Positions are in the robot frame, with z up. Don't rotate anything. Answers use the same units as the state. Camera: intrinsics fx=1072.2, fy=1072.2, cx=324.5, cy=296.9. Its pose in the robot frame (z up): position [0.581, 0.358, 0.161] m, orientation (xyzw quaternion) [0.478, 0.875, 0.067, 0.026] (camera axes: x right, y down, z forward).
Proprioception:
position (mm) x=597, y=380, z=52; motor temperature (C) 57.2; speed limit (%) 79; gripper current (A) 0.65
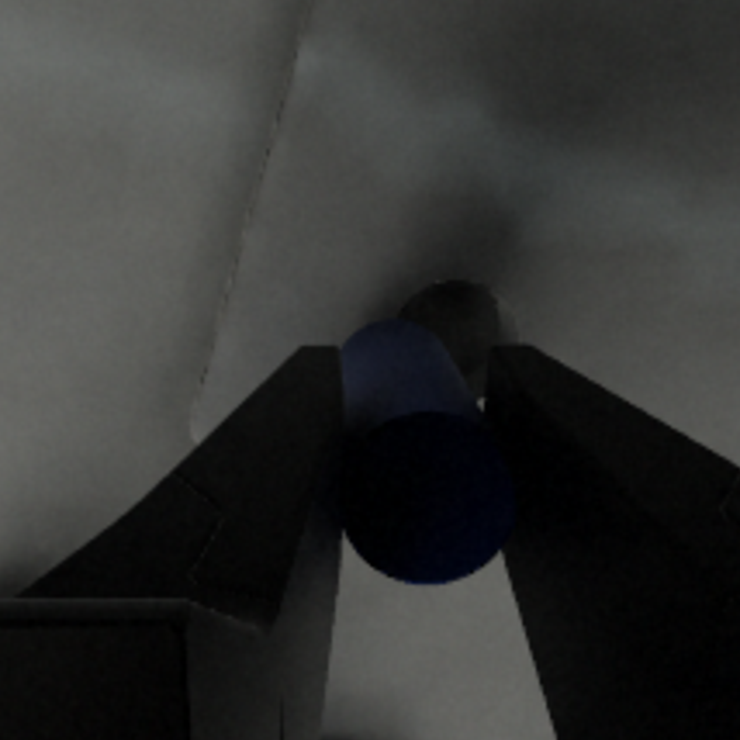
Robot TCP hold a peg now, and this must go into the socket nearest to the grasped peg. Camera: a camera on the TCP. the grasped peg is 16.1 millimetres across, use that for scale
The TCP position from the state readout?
x=597, y=380, z=52
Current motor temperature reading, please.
57.2 C
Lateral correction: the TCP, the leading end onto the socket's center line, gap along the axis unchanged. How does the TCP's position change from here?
x=-8, y=5, z=0
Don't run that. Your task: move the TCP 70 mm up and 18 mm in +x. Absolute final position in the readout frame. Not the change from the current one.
x=615, y=380, z=122
